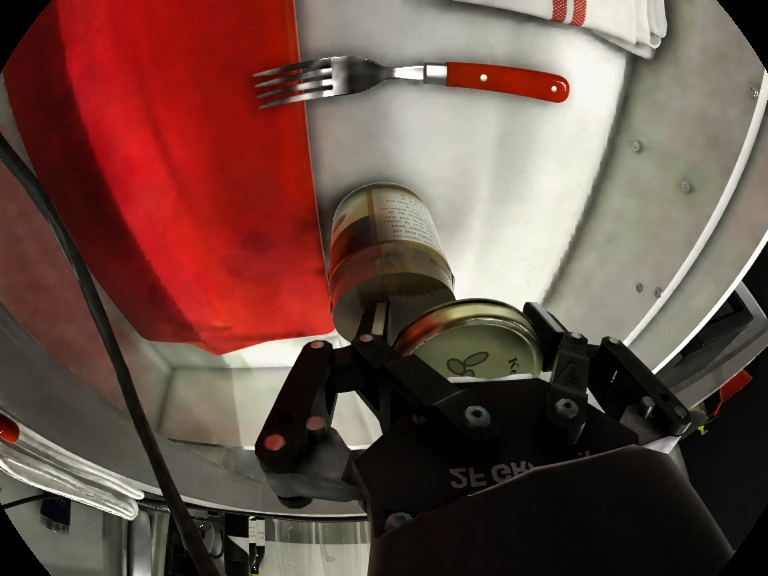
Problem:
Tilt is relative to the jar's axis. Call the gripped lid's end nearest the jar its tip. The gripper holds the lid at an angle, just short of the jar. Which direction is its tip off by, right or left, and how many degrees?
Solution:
Right, 3 degrees
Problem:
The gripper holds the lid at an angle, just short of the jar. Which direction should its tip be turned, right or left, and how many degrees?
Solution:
Left, 3 degrees
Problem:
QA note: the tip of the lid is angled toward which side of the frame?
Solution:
Right
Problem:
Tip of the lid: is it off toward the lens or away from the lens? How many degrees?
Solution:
Away from the lens, 19°
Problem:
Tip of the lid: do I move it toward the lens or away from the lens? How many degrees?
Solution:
Toward the lens, 19°
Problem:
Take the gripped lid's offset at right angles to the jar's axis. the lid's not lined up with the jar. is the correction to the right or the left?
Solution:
to the left
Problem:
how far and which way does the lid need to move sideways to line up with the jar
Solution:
29.3 mm left
